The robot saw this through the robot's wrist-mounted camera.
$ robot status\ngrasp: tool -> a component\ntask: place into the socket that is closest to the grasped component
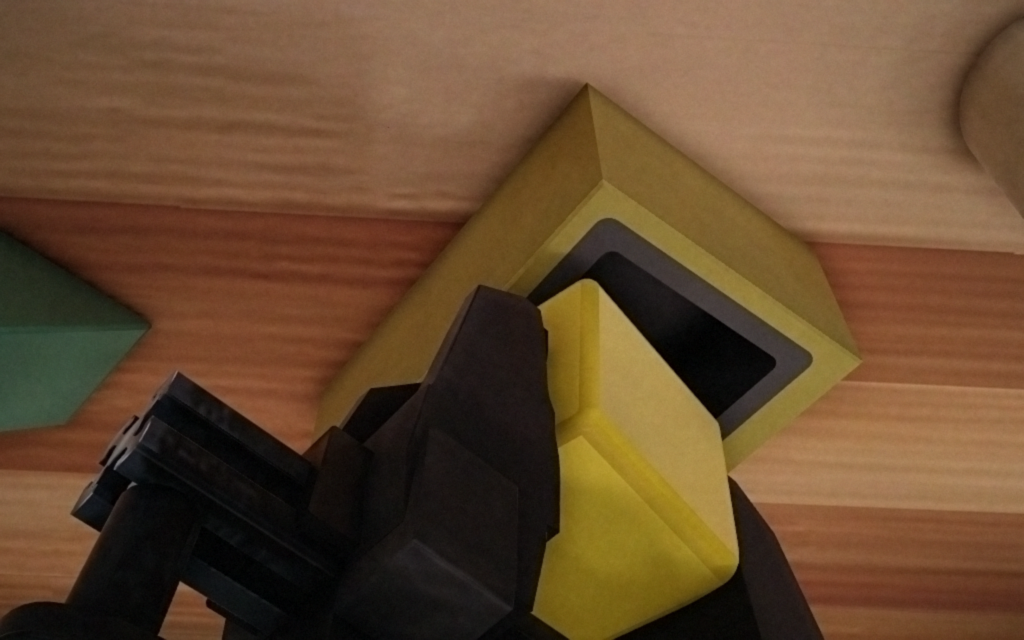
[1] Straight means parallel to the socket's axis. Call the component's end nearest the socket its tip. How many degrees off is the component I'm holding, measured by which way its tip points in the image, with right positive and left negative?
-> 4°

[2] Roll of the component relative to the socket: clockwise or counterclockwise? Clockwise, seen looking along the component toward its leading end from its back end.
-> Clockwise

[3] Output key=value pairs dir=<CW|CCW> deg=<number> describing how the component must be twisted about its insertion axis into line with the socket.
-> dir=CCW deg=14

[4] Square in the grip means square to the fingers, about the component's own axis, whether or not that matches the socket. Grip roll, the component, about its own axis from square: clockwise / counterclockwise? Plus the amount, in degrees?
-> 9° clockwise

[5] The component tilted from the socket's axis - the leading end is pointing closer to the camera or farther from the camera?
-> Farther

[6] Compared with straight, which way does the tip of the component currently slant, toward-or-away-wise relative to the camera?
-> Away from the camera

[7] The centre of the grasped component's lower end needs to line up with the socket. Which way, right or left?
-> Right

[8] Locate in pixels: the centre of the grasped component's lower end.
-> (571, 397)

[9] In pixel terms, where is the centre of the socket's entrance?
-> (624, 377)

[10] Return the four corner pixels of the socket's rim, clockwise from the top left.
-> (609, 246), (781, 362), (637, 487), (471, 391)

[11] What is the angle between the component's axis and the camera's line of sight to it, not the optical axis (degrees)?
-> 38

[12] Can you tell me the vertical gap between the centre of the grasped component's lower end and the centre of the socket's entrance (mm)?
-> 4.2
